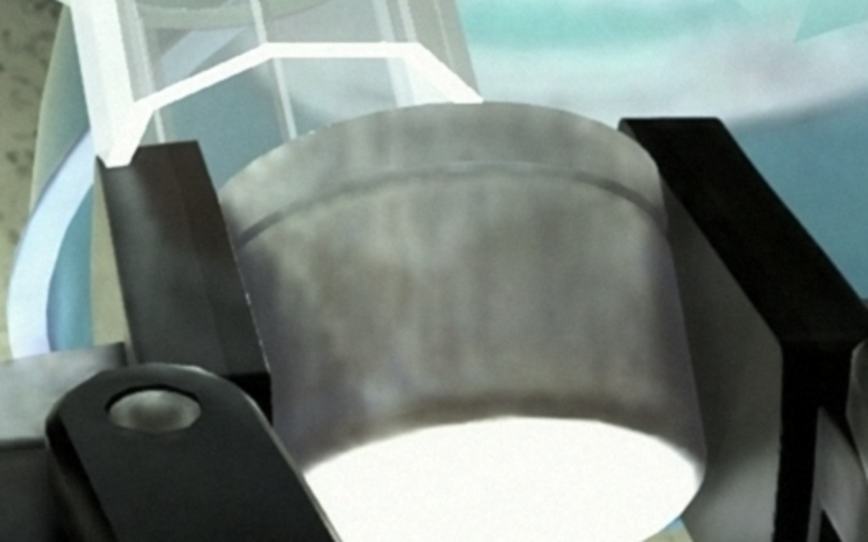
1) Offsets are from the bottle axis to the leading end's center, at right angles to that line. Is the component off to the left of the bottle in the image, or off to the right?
It's off to the right.

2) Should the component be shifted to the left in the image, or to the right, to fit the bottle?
It should be shifted to the left.

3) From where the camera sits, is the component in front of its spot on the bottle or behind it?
behind

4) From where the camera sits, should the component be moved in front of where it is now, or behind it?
in front

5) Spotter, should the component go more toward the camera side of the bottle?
Yes

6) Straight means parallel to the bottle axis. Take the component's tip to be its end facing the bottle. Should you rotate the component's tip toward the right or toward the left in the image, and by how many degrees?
Toward the left, 5°

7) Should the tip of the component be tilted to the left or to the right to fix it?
The tip should be tilted to the left.
